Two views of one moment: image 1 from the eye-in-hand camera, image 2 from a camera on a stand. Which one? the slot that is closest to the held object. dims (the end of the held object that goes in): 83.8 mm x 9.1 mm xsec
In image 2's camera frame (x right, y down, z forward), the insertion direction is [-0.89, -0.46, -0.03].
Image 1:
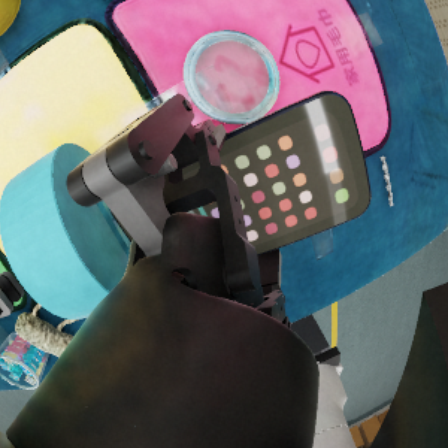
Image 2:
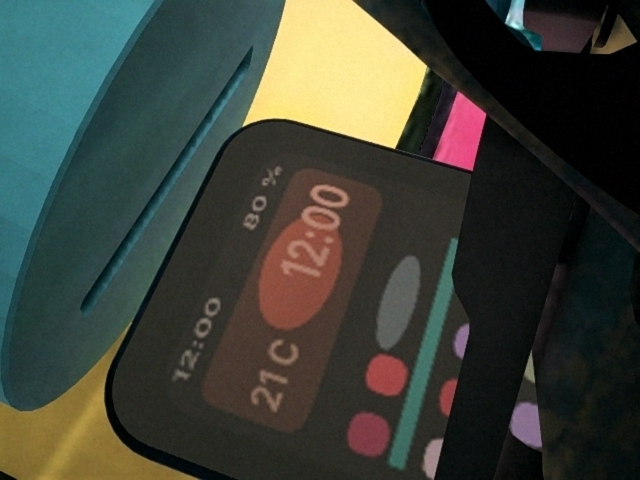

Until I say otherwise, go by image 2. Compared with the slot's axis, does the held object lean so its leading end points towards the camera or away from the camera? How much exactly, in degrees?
11° away
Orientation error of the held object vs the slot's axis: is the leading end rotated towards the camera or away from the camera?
away
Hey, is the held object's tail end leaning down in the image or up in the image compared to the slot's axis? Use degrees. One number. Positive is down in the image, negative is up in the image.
-9
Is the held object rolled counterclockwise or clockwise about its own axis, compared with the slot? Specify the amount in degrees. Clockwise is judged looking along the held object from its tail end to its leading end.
1° counterclockwise
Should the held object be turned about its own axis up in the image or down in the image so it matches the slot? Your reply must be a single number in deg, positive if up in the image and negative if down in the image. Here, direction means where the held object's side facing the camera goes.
1
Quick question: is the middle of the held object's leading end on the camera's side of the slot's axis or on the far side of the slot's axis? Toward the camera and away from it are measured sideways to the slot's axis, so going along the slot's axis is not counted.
camera's side
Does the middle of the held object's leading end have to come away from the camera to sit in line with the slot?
yes
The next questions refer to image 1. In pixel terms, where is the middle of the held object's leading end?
(134, 243)
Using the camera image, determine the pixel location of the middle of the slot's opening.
(108, 218)
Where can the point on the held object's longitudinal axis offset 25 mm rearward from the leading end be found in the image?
(162, 232)
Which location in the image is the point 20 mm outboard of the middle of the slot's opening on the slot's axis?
(130, 208)
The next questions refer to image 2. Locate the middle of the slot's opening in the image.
(176, 169)
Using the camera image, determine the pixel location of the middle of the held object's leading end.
(171, 253)
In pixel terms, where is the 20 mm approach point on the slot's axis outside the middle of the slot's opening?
(246, 204)
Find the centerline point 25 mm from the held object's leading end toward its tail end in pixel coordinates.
(274, 286)
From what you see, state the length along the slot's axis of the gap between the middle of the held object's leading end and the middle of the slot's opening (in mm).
12
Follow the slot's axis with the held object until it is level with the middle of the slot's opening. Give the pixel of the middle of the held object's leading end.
(124, 229)
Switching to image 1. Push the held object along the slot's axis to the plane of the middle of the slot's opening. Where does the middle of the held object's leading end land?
(120, 249)
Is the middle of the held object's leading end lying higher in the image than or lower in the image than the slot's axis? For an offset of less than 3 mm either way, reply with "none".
lower
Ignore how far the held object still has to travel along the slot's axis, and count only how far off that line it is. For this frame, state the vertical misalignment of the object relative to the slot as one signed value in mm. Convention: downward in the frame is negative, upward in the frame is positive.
-26 mm
